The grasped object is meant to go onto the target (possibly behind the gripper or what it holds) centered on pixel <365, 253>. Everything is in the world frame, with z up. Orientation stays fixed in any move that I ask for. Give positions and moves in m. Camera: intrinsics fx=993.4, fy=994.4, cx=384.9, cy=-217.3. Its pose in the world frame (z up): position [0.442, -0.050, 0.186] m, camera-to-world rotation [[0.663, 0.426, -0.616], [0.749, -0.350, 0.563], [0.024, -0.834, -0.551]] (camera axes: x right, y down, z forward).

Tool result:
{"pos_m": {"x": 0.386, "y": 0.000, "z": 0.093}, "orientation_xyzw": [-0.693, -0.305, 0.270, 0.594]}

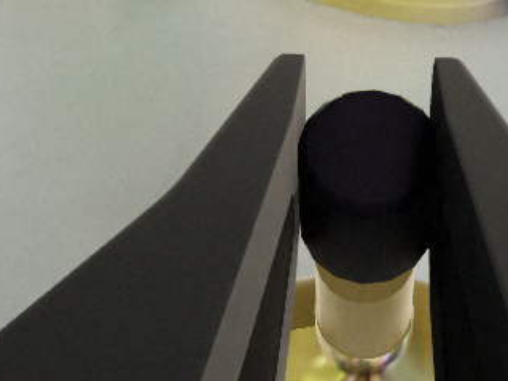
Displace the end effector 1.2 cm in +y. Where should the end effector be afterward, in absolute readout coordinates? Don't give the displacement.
{"x": 0.386, "y": 0.012, "z": 0.093}
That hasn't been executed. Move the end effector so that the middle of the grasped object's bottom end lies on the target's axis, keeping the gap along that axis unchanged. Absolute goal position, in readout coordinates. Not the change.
{"x": 0.386, "y": 0.000, "z": 0.093}
